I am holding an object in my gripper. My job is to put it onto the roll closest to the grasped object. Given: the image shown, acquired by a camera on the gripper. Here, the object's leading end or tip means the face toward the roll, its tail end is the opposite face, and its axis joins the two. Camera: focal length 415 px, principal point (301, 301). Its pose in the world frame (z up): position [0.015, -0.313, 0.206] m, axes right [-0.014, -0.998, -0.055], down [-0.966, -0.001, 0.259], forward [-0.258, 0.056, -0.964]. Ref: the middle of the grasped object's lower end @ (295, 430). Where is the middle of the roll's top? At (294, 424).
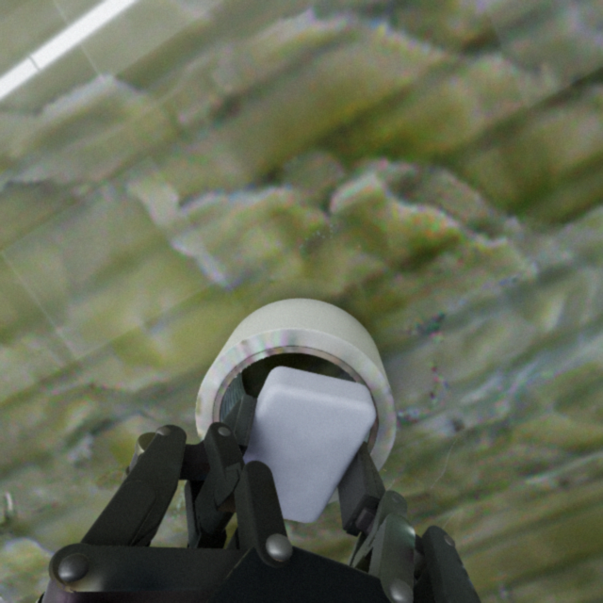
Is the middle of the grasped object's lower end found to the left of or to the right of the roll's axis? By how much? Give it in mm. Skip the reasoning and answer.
Right, 1 mm

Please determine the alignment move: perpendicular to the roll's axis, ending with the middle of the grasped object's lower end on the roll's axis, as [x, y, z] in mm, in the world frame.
[0.5, 0.7, 0.0]

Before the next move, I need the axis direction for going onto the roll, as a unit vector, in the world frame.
[0.00, 0.00, -1.00]

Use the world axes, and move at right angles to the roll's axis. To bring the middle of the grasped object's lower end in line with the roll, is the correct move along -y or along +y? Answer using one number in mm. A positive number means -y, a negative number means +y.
-1

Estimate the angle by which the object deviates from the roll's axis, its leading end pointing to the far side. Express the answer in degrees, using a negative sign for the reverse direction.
0

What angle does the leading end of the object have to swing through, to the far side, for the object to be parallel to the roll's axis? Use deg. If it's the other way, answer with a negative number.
0

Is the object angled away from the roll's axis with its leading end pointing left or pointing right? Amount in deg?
Left, 3 degrees

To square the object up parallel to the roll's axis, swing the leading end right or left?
Right
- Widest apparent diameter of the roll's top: 202 px
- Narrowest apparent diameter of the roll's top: 179 px
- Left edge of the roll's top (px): (194, 410)
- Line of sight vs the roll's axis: 32 degrees
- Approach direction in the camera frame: [0.05, -0.26, 0.96]
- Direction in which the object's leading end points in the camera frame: [0.00, -0.27, 0.96]
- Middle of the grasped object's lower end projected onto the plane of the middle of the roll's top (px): (296, 424)
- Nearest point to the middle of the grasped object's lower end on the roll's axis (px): (294, 429)
